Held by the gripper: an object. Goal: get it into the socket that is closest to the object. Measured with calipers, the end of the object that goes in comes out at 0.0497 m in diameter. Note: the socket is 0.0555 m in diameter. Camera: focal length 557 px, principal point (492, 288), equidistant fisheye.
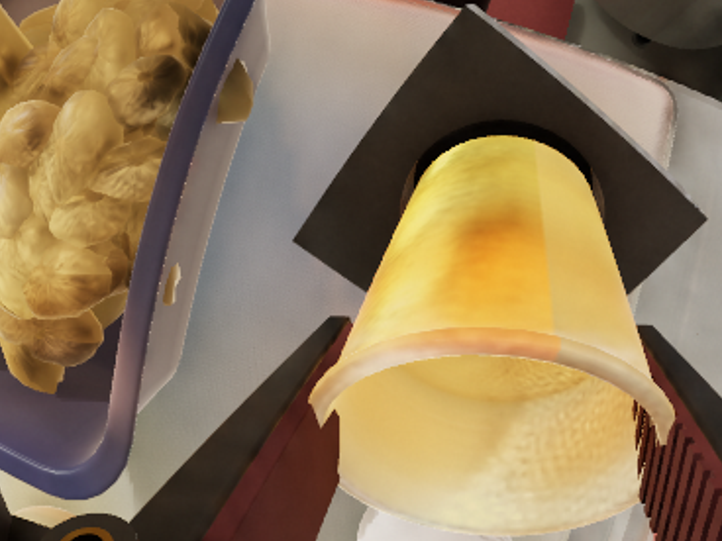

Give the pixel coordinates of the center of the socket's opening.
(502, 220)
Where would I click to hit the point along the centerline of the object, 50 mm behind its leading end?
(495, 367)
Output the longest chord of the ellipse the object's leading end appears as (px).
179 px
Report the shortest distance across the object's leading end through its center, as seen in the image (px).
147 px
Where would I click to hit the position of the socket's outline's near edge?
(504, 119)
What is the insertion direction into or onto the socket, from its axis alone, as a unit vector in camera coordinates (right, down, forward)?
[0.03, -0.50, 0.86]
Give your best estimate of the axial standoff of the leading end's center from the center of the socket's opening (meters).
0.0073 m
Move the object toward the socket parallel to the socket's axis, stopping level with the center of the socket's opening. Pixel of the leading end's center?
(503, 203)
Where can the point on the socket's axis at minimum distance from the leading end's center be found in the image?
(501, 232)
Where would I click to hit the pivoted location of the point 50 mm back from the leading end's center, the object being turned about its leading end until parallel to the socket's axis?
(501, 324)
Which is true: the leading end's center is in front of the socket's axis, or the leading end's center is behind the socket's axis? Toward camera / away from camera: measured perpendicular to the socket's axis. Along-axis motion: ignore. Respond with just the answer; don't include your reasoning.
in front
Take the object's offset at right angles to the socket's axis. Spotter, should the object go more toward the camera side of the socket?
No
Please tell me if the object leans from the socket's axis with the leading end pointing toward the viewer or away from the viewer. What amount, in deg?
toward, 12°
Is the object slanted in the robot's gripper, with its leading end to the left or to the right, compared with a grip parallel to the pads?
right
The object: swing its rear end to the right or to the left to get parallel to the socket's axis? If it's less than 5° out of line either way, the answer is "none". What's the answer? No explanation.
none
